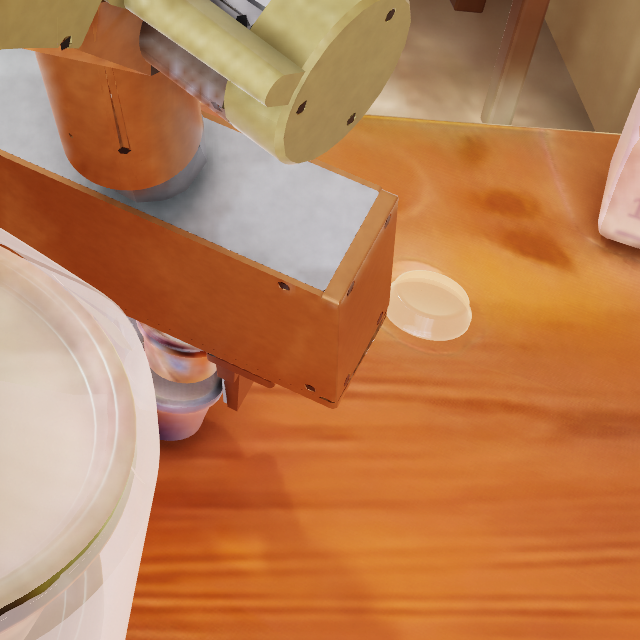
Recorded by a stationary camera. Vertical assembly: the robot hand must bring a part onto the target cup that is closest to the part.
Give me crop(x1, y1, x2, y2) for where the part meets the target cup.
crop(90, 270, 300, 480)
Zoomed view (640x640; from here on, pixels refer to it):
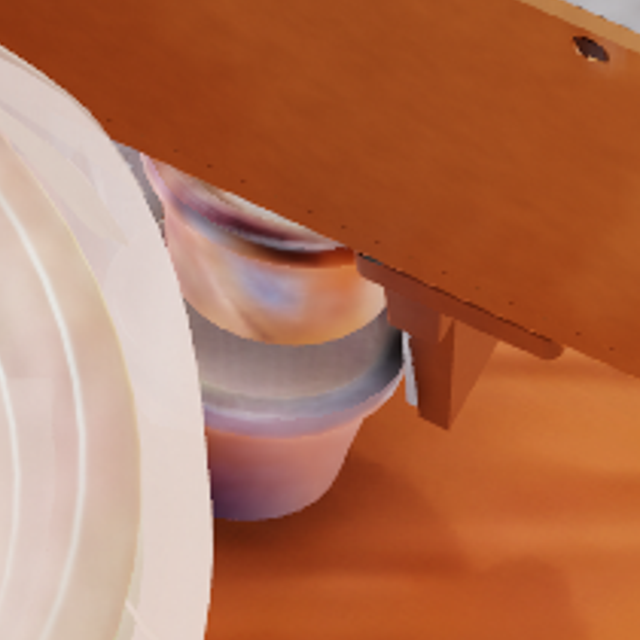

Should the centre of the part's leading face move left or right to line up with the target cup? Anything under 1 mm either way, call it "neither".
left

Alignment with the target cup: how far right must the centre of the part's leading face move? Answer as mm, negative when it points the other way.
-2

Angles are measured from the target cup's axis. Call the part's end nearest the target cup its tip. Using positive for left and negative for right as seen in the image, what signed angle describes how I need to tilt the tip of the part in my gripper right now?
2°

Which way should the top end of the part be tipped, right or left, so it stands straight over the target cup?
It should be tipped right.

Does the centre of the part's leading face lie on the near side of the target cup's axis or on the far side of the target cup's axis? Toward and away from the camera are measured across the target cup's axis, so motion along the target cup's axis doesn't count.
far side

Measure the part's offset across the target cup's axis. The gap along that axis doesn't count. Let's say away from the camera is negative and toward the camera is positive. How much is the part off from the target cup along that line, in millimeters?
-4 mm

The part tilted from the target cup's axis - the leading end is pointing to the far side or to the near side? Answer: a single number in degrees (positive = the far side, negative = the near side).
5

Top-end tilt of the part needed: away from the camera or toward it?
The top end needs tilting 5° away from the camera.

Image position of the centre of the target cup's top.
x=259, y=305

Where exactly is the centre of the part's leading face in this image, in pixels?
x=281, y=266

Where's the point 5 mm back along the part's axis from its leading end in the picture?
x=285, y=240

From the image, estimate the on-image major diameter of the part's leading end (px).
230

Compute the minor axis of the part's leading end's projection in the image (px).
164

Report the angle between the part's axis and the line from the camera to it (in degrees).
44

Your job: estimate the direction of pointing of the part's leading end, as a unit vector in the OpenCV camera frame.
[-0.17, 0.70, 0.69]

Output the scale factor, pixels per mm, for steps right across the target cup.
7.6

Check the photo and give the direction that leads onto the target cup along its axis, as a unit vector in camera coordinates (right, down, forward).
[-0.21, 0.75, 0.62]

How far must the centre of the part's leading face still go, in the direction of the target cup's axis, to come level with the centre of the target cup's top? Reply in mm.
4 mm

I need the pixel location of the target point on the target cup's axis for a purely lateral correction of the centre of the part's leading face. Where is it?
x=264, y=284

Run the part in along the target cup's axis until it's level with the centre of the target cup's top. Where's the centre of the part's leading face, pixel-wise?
x=277, y=287

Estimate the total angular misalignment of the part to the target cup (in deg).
6
